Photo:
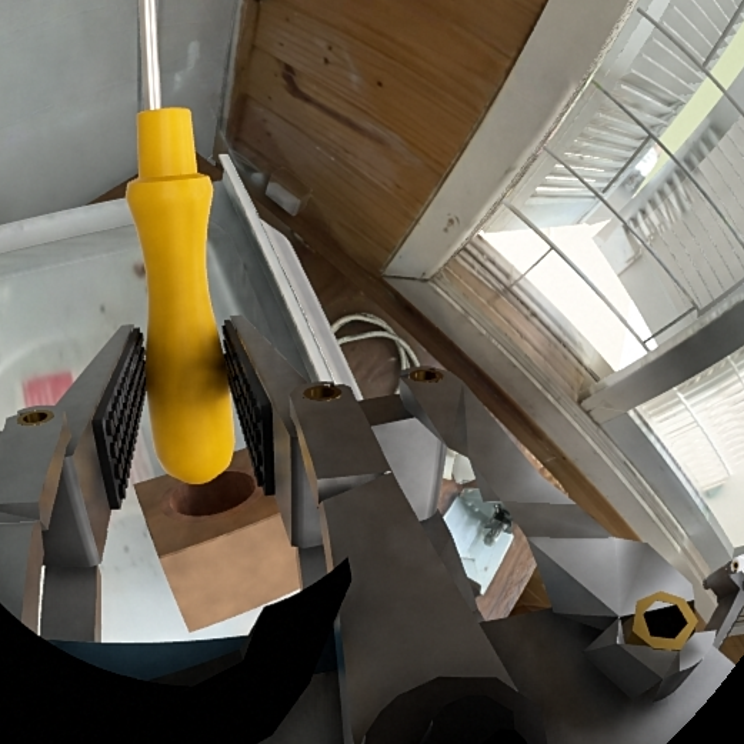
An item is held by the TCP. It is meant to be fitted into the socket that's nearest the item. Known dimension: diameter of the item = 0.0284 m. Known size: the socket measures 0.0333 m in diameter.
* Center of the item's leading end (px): [197, 471]
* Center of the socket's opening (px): [212, 492]
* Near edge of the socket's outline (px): [219, 513]
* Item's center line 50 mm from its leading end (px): [182, 350]
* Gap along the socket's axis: 11.0 mm
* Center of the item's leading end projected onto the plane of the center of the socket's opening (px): [205, 496]

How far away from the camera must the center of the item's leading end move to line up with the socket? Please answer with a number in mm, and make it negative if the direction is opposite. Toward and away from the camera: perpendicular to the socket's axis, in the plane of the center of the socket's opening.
+1.8

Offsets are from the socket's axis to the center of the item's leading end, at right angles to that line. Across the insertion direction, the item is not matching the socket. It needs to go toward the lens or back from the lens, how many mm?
Back from the lens, 1.8 mm.

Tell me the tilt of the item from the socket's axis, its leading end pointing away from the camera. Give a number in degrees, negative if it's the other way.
+15

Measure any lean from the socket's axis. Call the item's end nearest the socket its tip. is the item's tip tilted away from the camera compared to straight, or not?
yes
